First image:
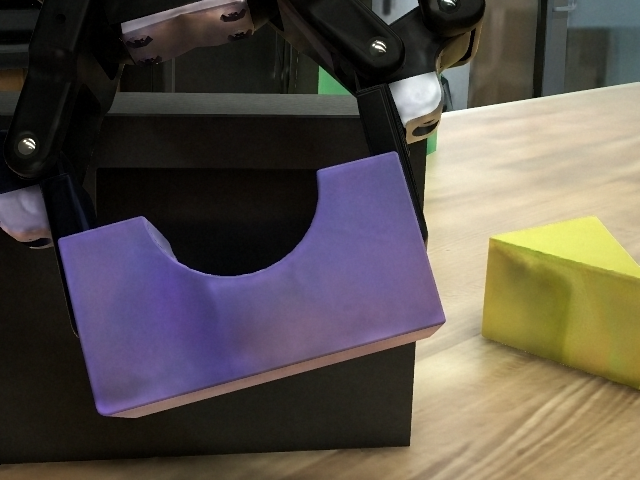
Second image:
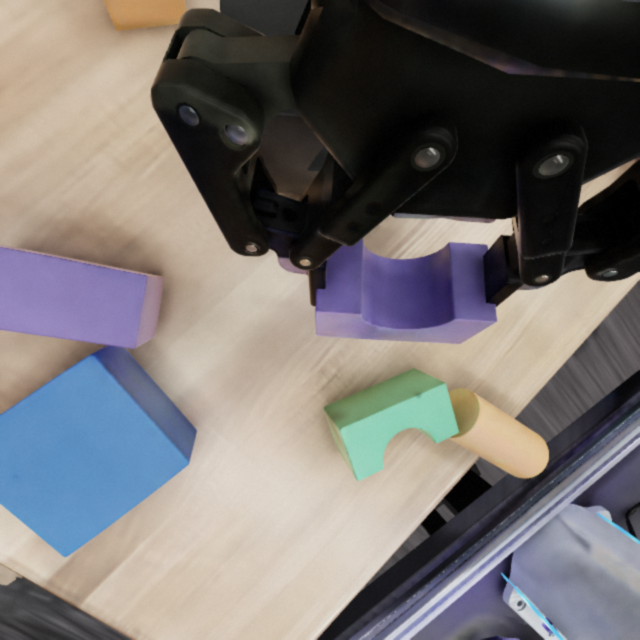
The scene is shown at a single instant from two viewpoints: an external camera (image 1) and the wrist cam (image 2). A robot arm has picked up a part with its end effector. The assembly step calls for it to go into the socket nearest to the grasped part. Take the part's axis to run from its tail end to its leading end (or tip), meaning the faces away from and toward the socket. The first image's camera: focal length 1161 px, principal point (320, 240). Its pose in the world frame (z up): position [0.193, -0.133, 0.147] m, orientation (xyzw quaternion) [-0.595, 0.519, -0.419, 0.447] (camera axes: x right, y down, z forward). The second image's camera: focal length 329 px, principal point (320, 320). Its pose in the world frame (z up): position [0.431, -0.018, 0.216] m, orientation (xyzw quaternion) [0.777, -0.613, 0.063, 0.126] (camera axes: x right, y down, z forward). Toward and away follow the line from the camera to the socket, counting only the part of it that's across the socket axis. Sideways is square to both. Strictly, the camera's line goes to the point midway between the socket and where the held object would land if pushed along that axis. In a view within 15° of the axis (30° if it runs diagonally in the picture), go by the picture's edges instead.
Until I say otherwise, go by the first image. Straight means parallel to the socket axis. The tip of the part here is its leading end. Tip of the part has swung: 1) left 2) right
2

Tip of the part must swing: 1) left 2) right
1

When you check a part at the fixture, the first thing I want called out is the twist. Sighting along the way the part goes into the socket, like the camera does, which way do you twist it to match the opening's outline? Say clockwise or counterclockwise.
clockwise

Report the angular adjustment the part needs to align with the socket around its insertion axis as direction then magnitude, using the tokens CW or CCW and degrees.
CW 15

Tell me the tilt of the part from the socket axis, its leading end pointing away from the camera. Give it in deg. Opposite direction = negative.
26

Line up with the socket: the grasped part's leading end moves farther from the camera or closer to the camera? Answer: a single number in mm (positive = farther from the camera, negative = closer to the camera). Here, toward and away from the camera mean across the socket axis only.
-4

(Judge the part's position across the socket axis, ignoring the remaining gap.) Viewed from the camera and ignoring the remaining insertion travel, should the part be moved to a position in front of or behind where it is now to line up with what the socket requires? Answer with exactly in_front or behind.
in_front

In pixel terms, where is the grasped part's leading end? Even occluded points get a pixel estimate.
(260, 299)

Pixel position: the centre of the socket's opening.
(234, 238)

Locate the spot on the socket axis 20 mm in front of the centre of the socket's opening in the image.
(242, 257)

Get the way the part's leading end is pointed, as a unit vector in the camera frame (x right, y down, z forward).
[0.03, 0.15, 0.99]

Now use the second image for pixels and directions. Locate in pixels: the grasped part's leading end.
(394, 259)

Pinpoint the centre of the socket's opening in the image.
(394, 160)

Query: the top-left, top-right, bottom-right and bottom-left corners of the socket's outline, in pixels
(328, 137), (494, 149), (440, 177), (306, 170)

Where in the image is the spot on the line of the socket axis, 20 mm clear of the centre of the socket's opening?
(394, 204)

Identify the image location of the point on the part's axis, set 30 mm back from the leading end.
(394, 316)

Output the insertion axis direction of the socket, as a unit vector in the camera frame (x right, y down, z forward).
[-0.03, -0.99, -0.13]

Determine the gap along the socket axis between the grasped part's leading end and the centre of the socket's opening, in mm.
46 mm

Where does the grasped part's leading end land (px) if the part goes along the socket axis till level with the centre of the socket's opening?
(393, 163)

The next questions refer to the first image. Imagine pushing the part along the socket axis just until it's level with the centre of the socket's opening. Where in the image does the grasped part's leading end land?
(239, 250)
